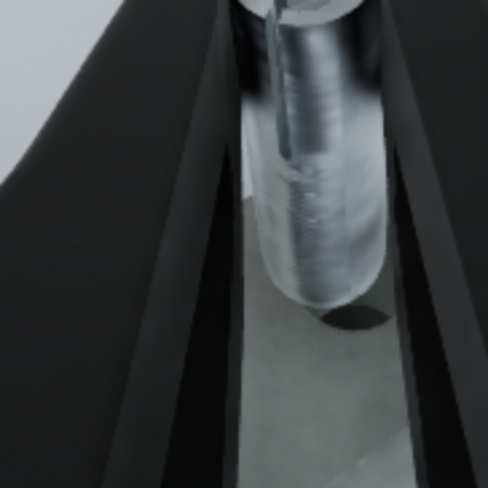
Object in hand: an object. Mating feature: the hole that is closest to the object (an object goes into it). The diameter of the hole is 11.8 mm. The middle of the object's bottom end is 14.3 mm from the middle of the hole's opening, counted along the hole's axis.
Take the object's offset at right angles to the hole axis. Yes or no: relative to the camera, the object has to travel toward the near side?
No
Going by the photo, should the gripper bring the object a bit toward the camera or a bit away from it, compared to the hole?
A bit away from the camera, 3.6 mm.
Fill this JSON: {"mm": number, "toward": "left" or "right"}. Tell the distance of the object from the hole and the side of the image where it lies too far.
{"mm": 2.5, "toward": "left"}
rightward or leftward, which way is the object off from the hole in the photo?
leftward
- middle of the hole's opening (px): (353, 261)
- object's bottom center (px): (323, 241)
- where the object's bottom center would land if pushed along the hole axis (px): (327, 303)
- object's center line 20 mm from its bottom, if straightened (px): (316, 136)
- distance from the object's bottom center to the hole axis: 4.4 mm
